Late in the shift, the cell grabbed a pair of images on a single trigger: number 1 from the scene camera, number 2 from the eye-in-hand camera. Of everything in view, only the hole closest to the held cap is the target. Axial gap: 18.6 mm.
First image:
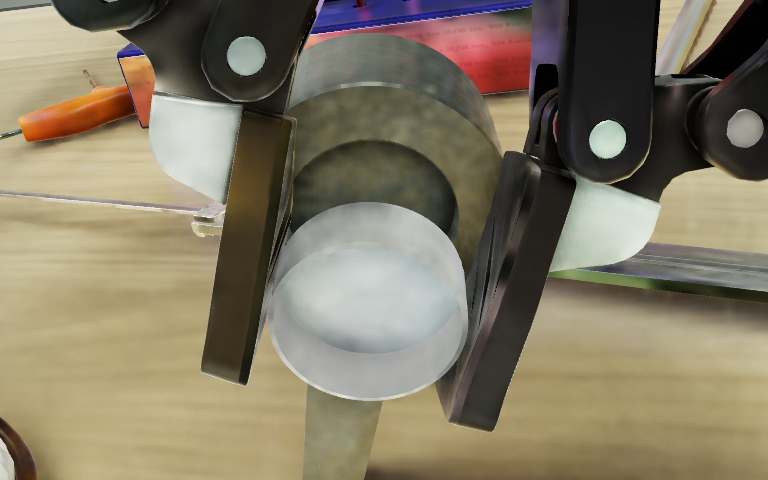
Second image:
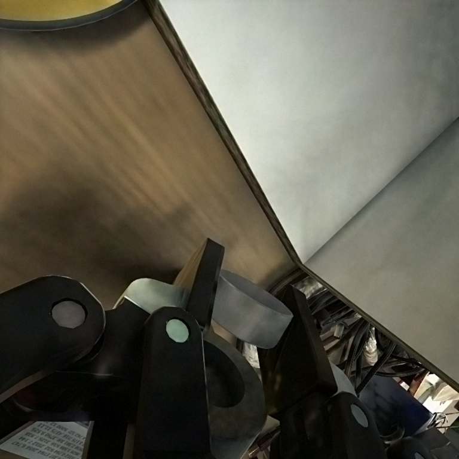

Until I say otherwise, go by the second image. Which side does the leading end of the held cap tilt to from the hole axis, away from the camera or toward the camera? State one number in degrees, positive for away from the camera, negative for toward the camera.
-7
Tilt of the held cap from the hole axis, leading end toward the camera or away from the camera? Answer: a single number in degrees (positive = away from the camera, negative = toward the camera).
-7
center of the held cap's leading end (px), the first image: [370, 278]
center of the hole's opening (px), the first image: [370, 222]
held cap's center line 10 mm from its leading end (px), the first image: [368, 319]
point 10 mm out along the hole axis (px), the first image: [371, 250]
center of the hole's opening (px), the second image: [207, 367]
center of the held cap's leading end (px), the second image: [236, 321]
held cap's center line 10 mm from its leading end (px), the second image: [252, 294]
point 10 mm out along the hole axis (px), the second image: [222, 343]
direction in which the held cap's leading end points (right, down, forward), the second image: [-0.50, 0.87, 0.03]
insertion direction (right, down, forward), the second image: [-0.51, 0.85, 0.15]
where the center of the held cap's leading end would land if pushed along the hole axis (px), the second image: [207, 367]
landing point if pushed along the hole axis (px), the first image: [369, 223]
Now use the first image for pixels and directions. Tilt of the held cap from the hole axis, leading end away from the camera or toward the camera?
toward
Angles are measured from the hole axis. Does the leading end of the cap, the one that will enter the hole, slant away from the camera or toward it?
toward
